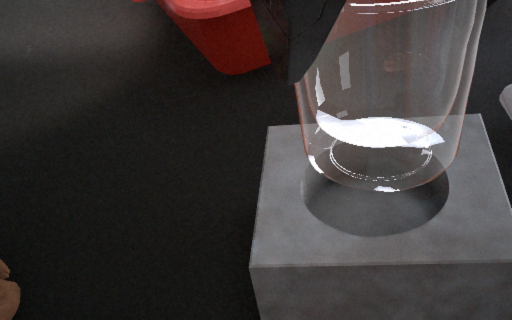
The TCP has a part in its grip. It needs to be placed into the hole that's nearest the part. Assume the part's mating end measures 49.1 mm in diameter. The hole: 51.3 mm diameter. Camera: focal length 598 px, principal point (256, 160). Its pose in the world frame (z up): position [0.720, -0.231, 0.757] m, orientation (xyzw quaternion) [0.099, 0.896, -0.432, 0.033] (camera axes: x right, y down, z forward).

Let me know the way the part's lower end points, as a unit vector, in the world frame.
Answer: [0.04, 0.09, -1.00]

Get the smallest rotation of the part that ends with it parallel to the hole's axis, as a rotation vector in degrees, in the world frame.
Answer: [-5, 2, 0]

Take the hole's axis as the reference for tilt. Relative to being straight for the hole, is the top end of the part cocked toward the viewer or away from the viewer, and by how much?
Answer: Away from the viewer, 5°

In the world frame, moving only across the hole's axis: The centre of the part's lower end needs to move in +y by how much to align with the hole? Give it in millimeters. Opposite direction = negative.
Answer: -9

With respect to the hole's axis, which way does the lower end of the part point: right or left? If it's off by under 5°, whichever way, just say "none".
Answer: none

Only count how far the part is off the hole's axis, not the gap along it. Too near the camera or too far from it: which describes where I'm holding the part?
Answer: Too near the camera.

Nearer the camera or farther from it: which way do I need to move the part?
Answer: Farther from it.

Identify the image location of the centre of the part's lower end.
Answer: (380, 151)

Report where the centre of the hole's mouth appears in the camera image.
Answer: (373, 182)

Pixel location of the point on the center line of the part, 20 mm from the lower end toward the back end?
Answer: (380, 96)

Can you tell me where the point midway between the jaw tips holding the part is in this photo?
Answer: (369, 48)

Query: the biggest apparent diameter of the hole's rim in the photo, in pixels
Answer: 149

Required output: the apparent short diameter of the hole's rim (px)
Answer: 98

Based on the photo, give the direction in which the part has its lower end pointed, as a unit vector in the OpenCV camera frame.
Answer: [0.12, 0.82, 0.55]

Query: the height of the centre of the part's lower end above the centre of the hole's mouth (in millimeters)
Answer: 21

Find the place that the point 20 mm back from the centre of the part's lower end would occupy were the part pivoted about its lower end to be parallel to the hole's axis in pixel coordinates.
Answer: (379, 99)

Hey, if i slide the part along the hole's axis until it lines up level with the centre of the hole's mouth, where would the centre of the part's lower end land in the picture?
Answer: (381, 198)

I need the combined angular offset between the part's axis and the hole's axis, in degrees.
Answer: 5
